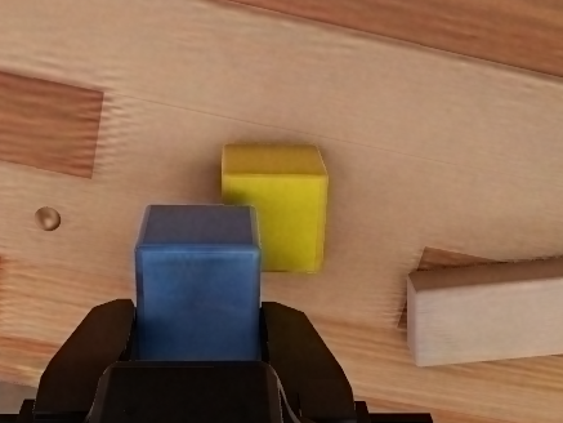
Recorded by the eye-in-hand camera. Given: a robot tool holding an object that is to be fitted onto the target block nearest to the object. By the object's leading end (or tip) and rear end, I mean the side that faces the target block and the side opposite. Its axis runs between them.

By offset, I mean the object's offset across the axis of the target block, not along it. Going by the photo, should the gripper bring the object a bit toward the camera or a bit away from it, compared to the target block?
A bit toward the camera, 18.1 mm.
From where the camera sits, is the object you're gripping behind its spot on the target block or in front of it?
Behind
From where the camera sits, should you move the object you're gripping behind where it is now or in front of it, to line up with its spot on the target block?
In front
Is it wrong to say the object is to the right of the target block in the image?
Yes
